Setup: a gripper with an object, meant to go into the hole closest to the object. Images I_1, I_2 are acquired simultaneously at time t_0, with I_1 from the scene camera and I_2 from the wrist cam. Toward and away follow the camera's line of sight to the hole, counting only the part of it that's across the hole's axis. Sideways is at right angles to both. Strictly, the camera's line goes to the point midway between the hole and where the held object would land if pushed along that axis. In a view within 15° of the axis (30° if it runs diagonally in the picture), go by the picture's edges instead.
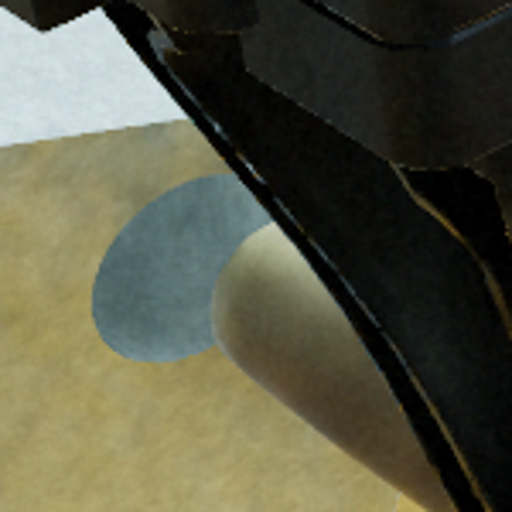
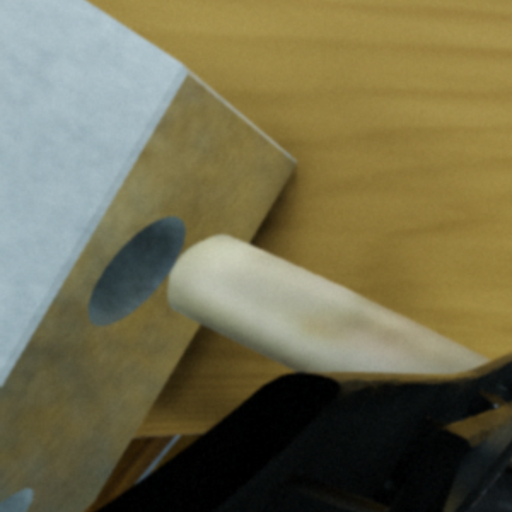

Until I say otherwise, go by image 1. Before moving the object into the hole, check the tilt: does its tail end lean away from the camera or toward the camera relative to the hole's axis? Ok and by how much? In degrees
6.9° toward
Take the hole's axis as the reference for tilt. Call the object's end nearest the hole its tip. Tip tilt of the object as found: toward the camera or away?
As found, the tip is tilted 6.9° away from the camera.
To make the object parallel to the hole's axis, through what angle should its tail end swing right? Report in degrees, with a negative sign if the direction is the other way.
-10.0
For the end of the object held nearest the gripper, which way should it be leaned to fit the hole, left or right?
left
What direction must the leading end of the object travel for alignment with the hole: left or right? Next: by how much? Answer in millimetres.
3.7 mm left
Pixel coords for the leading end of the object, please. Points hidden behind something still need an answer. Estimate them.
(265, 286)
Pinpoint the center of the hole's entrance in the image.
(191, 269)
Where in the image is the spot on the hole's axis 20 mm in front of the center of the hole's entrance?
(311, 406)
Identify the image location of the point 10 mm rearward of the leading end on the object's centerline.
(333, 331)
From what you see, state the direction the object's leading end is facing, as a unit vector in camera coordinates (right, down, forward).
[-0.54, -0.38, 0.75]
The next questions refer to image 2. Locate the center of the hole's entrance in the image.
(141, 270)
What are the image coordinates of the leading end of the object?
(192, 267)
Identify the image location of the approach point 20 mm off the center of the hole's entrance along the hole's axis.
(284, 334)
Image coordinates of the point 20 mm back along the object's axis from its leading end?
(322, 329)
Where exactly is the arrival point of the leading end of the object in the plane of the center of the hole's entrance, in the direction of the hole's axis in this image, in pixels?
(151, 248)
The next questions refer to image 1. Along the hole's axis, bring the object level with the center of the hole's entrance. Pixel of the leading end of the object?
(234, 251)
